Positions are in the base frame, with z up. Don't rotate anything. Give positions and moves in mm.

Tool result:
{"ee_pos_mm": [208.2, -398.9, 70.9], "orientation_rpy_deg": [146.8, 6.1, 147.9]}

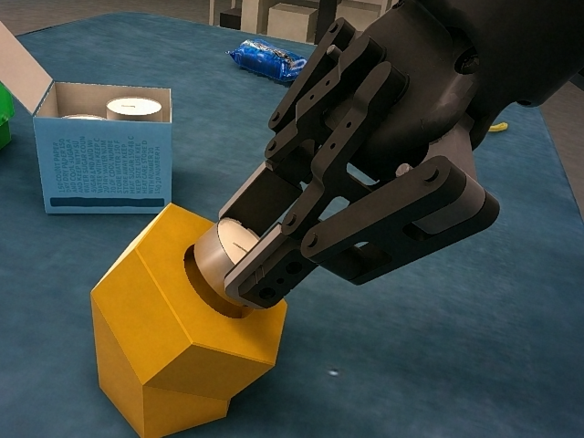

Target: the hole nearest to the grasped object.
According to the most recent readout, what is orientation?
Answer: [146.8, 6.1, 147.9]
